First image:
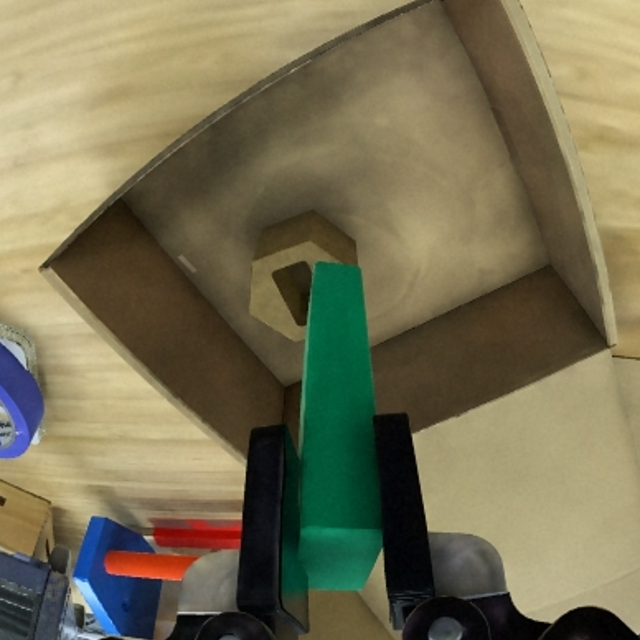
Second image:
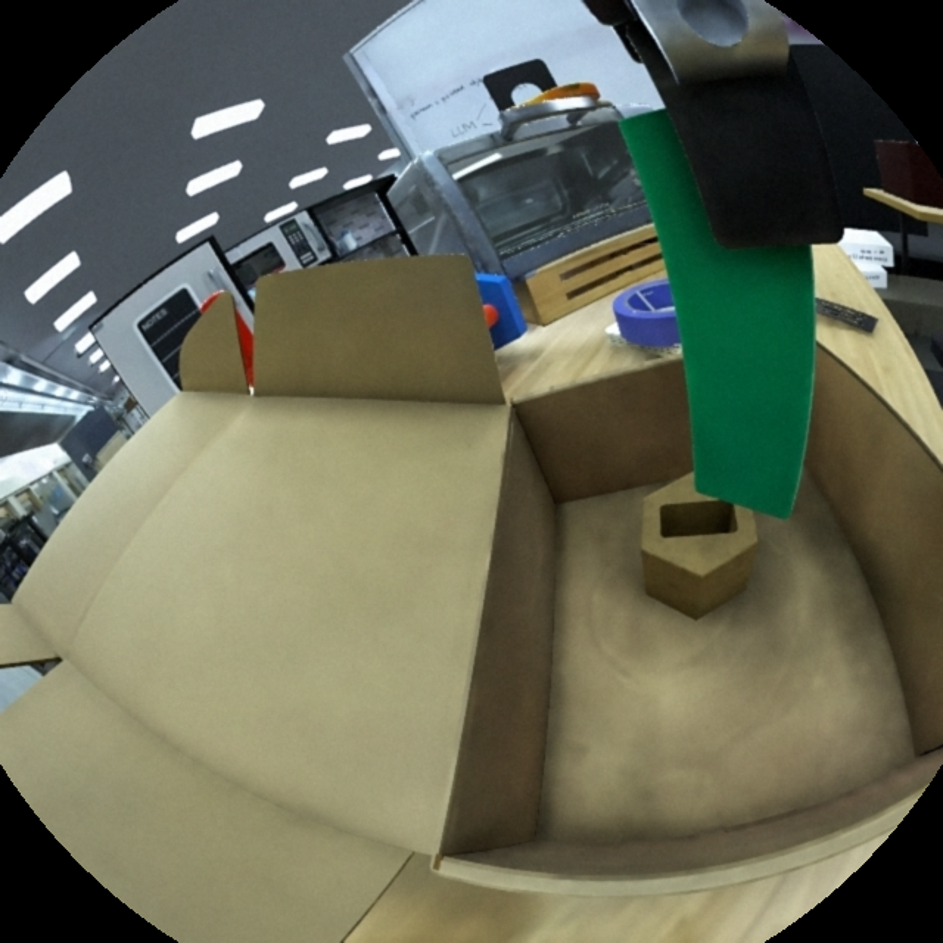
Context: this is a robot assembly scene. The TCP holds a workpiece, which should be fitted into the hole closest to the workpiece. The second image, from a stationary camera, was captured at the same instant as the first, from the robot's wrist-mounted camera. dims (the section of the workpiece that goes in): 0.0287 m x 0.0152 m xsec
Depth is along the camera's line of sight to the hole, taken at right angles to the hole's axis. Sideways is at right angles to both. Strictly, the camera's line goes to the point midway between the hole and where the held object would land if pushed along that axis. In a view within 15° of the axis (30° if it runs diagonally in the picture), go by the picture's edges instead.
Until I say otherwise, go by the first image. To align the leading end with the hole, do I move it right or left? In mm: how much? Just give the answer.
Left, 11.3 mm
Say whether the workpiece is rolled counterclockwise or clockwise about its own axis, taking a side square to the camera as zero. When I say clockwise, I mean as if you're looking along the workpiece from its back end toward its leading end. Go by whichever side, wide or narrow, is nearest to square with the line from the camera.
Clockwise
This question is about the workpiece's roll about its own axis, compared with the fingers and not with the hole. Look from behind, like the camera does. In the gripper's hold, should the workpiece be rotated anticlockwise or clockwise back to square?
It should be rotated anticlockwise by 14.6 degrees.
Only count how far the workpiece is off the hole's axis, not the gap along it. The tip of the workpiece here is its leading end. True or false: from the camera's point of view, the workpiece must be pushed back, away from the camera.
True
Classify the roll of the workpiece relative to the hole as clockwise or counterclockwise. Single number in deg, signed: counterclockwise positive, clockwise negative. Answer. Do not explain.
-28.2
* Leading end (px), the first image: (332, 301)
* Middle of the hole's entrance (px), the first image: (301, 295)
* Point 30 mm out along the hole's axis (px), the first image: (297, 339)
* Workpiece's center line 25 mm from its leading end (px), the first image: (332, 348)
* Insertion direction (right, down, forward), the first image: [-0.06, -0.63, 0.77]
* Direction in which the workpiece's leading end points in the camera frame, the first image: [-0.05, -0.64, 0.77]
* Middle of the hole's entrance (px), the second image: (698, 518)
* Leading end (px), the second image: (747, 486)
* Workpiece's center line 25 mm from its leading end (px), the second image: (752, 410)
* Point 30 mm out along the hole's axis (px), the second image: (697, 456)
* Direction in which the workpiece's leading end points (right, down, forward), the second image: [0.40, 0.73, 0.56]
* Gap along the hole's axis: 33.5 mm
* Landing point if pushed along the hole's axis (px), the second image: (736, 557)
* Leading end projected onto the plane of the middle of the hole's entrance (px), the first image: (332, 255)
